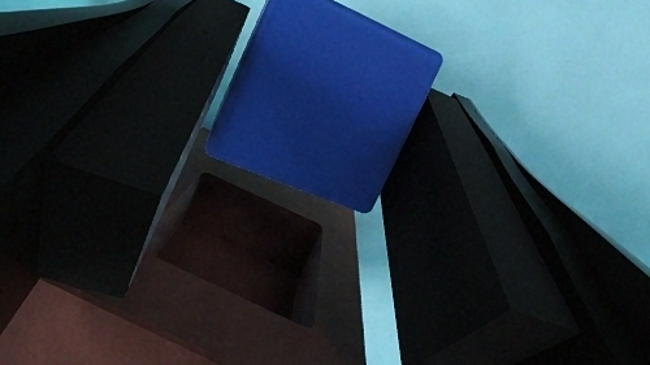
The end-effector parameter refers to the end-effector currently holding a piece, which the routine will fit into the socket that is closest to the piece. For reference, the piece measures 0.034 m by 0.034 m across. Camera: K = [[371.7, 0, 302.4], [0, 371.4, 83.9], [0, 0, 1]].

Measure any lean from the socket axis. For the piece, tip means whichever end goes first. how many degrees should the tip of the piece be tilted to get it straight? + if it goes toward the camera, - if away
-6°
